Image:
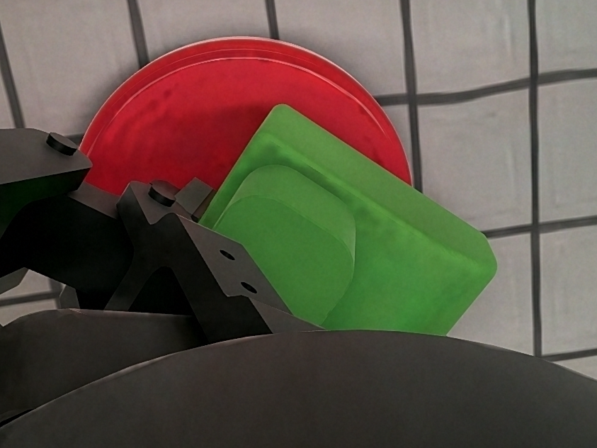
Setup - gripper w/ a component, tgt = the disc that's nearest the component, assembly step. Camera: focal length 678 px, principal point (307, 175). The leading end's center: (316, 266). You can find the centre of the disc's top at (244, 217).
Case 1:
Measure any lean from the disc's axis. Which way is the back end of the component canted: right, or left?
It's canted left.
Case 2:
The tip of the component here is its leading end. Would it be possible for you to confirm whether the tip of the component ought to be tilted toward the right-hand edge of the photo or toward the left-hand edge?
It ought to be tilted toward the left-hand edge.
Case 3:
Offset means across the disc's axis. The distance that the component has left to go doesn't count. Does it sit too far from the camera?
Yes.
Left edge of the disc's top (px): (73, 229)
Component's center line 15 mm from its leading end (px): (312, 291)
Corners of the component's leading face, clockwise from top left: (279, 98), (490, 237), (349, 413), (153, 292)
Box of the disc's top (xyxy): [73, 46, 410, 364]
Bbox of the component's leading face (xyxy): [153, 98, 490, 413]
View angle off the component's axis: 24 degrees
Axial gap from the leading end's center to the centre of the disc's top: 13.9 mm
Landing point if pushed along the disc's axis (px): (312, 246)
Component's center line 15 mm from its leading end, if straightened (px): (321, 291)
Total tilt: 8 degrees
